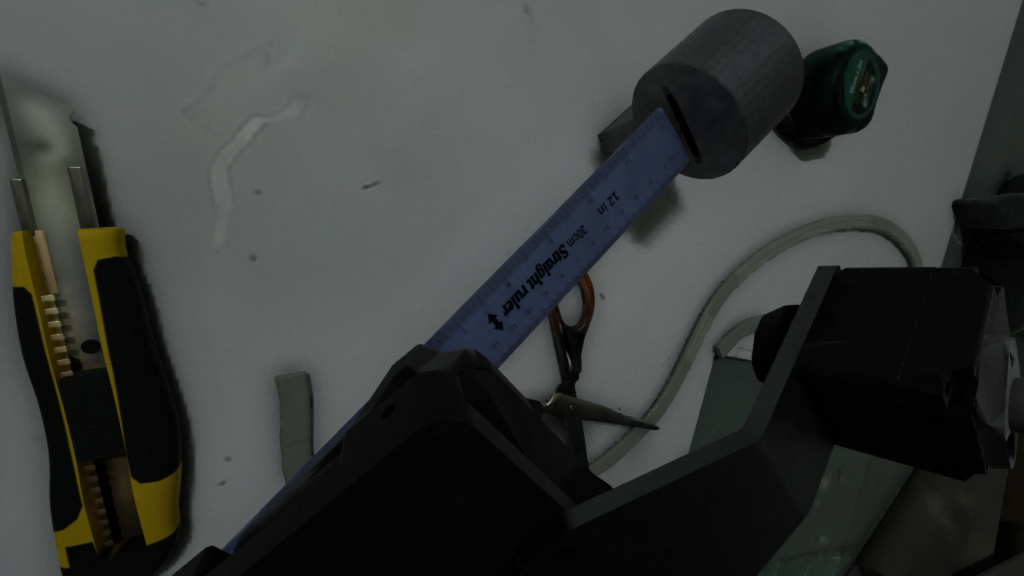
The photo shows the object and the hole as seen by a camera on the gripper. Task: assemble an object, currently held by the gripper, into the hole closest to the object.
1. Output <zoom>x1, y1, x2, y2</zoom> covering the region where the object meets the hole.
<zoom>490, 50, 750, 310</zoom>
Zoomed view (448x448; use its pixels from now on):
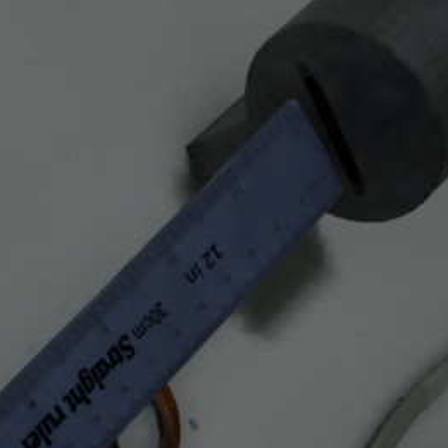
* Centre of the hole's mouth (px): x=334, y=131
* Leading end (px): x=320, y=144
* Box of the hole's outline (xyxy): [305, 77, 359, 183]
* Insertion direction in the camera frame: [0.71, -0.67, 0.22]
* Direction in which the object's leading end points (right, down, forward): [0.68, -0.71, 0.19]
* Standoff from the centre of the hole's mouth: 4 mm
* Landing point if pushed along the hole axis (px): x=330, y=134

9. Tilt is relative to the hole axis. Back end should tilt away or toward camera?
toward

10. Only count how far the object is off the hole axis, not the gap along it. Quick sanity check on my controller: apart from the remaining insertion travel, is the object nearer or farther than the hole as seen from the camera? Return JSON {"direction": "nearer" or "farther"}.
{"direction": "farther"}

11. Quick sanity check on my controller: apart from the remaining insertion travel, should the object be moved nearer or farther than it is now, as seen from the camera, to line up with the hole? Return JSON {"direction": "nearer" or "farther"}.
{"direction": "nearer"}

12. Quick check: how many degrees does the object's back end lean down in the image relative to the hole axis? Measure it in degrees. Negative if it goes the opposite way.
+2

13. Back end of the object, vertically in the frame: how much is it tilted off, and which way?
2°, down
